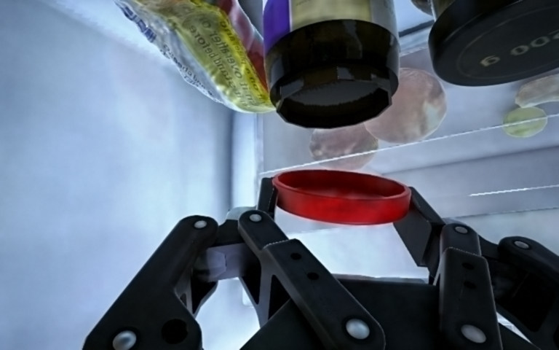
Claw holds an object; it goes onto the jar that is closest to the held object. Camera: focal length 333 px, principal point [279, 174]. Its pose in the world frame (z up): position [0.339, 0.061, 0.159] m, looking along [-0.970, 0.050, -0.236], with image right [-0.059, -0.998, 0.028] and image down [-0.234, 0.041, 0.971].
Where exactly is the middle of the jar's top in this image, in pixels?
[333, 108]

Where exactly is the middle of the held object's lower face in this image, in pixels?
[339, 181]

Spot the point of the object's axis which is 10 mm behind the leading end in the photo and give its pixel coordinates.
[337, 201]

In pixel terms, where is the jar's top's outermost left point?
[277, 114]

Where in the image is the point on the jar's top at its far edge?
[334, 128]

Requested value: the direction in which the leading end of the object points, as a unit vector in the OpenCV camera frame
[0.05, -0.98, -0.19]

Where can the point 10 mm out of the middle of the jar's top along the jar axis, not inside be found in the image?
[334, 126]

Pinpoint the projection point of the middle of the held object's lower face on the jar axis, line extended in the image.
[338, 181]

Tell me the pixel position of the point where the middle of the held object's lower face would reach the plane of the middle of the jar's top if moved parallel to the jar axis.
[334, 107]

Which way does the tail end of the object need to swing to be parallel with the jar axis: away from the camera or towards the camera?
towards

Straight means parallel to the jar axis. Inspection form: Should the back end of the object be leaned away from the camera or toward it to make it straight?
The back end should be leaned 24° toward the camera.

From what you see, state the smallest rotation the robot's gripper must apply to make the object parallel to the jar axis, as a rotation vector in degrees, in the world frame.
[6, 24, 0]

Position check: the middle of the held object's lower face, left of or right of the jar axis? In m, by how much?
0.000 m

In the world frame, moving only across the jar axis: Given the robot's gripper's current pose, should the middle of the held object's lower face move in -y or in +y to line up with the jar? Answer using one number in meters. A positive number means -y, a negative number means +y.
0.000

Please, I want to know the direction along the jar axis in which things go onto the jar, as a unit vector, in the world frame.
[0.00, 0.00, -1.00]

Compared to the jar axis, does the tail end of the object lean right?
no

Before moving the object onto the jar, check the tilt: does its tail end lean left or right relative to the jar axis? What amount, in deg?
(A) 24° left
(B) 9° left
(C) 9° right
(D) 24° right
B

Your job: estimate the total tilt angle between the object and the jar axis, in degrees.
25°
